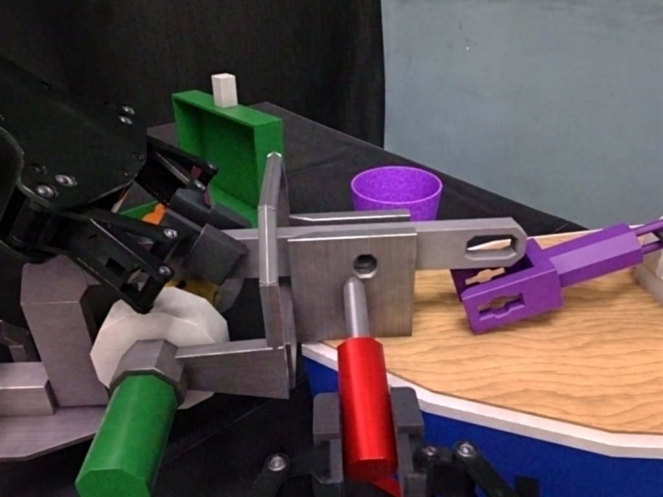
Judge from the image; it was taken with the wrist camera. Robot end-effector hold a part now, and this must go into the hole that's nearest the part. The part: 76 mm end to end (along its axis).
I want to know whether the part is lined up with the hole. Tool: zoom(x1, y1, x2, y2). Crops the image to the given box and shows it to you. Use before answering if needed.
zoom(280, 240, 390, 350)
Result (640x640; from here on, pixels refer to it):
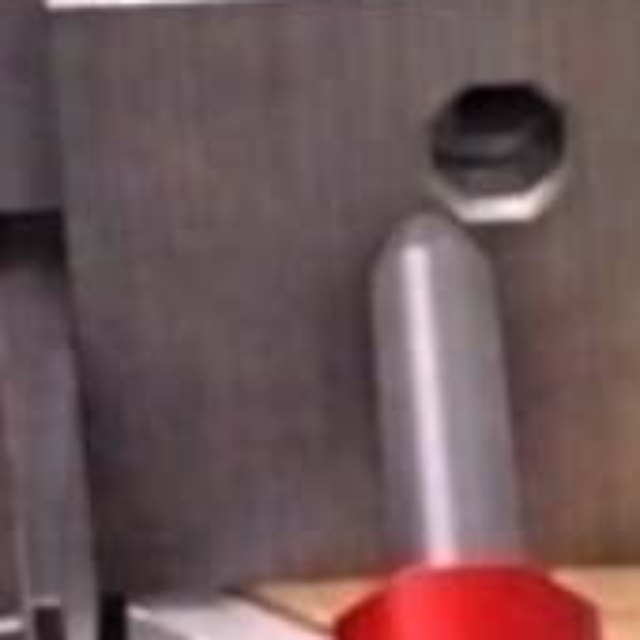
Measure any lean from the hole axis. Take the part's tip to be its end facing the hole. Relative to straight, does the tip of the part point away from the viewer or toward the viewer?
toward
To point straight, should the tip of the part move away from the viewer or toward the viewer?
away
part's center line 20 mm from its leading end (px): (448, 465)
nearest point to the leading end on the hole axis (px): (503, 167)
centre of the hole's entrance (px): (500, 149)
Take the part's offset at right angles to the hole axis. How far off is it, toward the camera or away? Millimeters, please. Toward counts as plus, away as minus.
-4 mm
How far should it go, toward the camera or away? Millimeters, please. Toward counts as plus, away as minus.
+4 mm
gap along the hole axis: 2 mm
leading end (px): (426, 231)
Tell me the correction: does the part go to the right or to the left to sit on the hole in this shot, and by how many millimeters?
To the right, 6 millimeters
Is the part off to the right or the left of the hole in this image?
The left
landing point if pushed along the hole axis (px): (424, 213)
